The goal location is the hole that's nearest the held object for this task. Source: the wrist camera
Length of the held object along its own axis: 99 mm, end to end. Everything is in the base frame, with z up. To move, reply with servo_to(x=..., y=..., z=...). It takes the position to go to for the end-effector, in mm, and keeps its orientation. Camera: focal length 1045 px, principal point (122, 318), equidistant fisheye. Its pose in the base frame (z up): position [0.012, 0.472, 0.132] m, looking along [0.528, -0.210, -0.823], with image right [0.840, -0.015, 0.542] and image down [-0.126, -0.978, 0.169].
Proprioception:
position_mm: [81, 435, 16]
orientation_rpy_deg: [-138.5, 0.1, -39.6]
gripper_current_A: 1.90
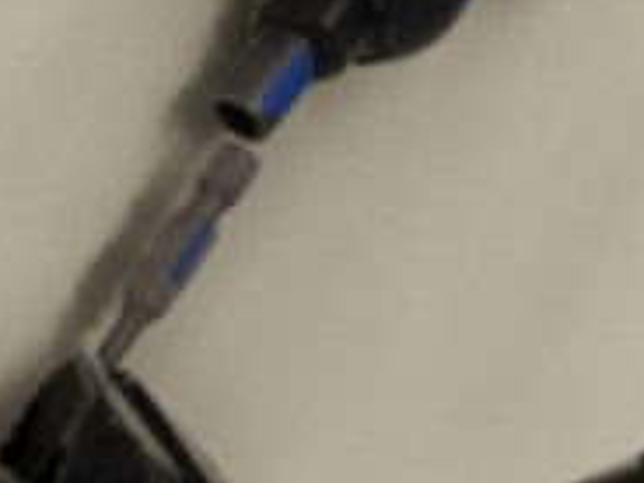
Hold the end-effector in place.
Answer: servo_to(x=81, y=435, z=16)
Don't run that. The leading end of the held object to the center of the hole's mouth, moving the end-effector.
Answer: servo_to(x=82, y=440, z=14)
